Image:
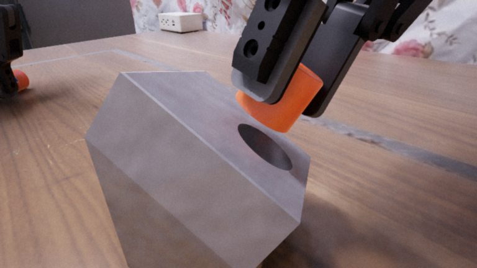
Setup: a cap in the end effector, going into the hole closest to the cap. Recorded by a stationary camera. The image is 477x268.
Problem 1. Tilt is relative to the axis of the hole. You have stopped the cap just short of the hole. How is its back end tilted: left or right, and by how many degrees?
Left, 2°

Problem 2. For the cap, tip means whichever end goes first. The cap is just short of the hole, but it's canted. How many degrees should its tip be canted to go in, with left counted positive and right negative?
+2°

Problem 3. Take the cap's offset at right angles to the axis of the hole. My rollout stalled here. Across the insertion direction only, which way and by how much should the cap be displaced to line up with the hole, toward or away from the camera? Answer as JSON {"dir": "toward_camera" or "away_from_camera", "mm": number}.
{"dir": "toward_camera", "mm": 6.3}

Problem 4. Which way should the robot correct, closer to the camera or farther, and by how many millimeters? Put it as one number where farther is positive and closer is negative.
-6.3 mm

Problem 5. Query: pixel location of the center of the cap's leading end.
[262, 112]

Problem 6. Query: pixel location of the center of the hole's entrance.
[265, 145]

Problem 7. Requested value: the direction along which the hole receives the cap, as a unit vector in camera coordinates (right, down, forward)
[-0.58, 0.74, 0.33]

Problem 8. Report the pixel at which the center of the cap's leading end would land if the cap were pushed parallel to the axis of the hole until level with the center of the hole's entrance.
[250, 127]

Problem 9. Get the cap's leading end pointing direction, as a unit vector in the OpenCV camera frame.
[-0.54, 0.76, 0.37]

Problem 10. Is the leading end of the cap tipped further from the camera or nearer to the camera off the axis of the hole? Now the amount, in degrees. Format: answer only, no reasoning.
3 deg further

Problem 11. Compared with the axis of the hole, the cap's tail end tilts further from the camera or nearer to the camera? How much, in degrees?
3 deg nearer

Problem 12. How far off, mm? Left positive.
10.0 mm

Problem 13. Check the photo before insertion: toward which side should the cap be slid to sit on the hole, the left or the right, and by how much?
The right, 10.0 mm

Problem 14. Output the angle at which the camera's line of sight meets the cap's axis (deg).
74

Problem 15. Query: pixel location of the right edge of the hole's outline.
[292, 167]

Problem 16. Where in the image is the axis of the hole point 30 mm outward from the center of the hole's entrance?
[313, 88]

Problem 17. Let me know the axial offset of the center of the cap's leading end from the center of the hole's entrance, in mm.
8.7

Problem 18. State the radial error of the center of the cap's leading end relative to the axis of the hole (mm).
11.8

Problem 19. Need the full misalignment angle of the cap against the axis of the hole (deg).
3
